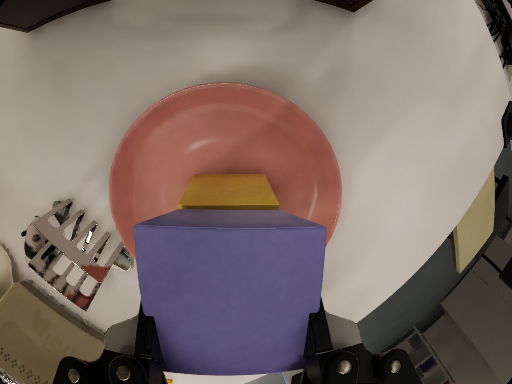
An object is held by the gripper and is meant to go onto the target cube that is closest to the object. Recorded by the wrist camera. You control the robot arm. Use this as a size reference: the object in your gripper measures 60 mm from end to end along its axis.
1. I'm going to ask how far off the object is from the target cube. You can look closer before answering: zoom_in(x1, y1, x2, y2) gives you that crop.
zoom_in(20, 84, 320, 384)
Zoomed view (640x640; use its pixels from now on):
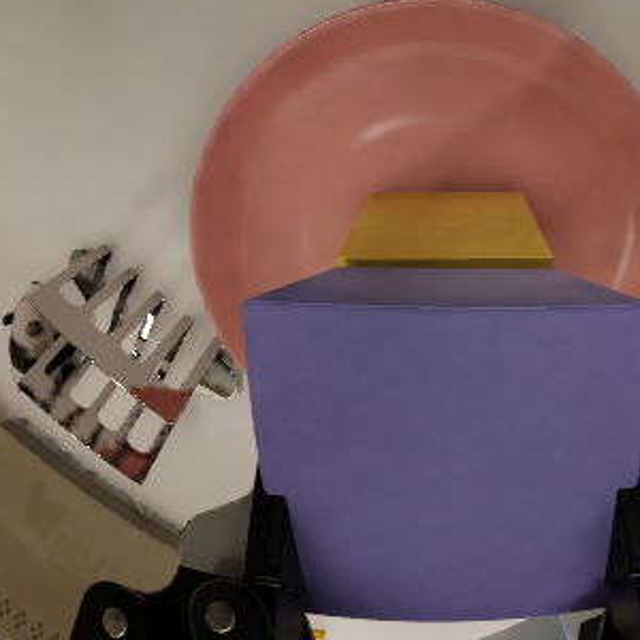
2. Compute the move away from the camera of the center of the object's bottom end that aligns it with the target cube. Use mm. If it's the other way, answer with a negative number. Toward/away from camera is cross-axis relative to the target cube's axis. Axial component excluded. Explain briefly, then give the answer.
Leading end at (447, 376), target cube at (446, 351)
Gap along the axis ≈ 12.8 mm
Pushed straight on, it lands at (447, 348)
Its miss has a component of 2.2 px closer to the camera
Scale that way ≈ 2.75 px/mm
Offset = 2.2 / 2.75 = 0.8 mm
Answer: 0.8
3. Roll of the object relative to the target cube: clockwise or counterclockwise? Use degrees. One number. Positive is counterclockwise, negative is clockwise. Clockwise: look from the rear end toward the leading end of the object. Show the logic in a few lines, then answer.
Across its leading end, its midline runs from (339, 373) to (555, 374)
Matched to the target cube, that would run from (340, 375) to (555, 372)
So it's rolled about 1° clockwise
Answer: -1
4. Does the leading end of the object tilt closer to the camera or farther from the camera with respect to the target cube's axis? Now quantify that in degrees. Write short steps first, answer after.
If it were straight, the object would be seen about 39° from end-on
It's seen about 18° from end-on
Its rear end leans 39 - 18 = 21° closer to the camera, so its leading end points farther from the camera
Answer: 21° farther
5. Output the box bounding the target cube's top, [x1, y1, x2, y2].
[333, 256, 555, 422]
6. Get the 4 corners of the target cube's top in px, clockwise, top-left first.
(333, 257), (555, 256), (538, 419), (359, 422)
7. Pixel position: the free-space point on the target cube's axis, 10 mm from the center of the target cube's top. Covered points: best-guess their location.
(446, 372)
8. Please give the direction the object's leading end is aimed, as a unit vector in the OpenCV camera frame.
[-0.12, 0.00, 0.99]
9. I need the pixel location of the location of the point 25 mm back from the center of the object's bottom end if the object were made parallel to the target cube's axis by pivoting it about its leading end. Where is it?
(449, 444)
